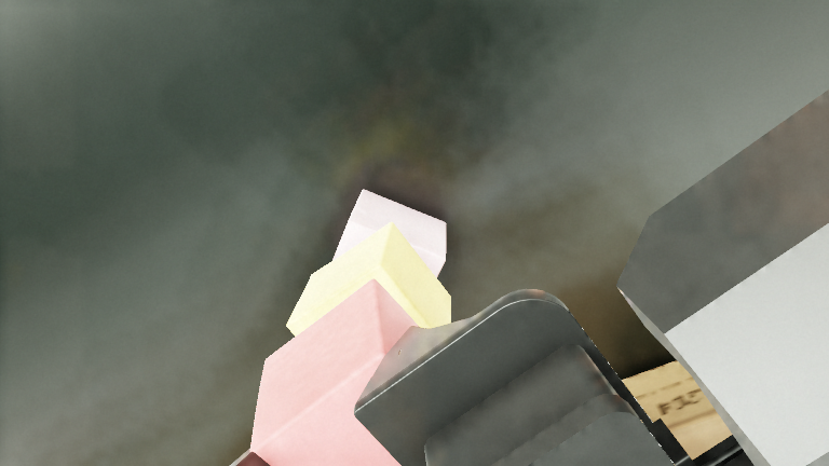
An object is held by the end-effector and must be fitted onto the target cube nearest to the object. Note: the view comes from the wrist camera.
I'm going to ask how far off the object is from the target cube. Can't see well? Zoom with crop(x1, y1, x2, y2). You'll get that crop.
crop(250, 96, 620, 466)
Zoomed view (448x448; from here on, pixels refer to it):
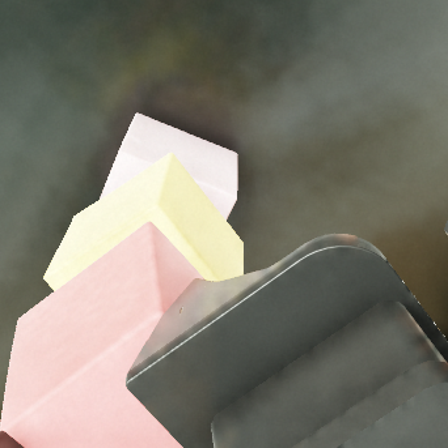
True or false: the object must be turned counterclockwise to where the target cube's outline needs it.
False
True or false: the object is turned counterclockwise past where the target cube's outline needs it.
True
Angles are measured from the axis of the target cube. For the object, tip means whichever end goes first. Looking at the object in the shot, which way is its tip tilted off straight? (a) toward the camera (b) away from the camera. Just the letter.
b
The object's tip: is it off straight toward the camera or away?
Away, by 3°.
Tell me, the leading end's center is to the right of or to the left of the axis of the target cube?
Right
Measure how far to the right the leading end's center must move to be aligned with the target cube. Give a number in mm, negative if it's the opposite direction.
-1
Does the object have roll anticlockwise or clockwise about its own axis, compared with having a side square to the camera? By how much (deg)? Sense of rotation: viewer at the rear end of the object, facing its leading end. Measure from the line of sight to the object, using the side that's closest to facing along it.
Anticlockwise, 35 degrees
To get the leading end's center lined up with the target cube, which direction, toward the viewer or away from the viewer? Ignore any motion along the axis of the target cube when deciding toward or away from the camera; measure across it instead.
Away
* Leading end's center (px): [138, 324]
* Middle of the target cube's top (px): [142, 296]
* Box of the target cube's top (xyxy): [40, 203, 244, 379]
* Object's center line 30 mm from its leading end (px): [147, 418]
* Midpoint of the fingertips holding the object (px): [143, 338]
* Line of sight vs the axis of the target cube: 33 degrees
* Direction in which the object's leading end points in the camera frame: [-0.12, -0.36, 0.92]
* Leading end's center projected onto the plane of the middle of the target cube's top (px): [149, 277]
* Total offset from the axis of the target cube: 5 mm
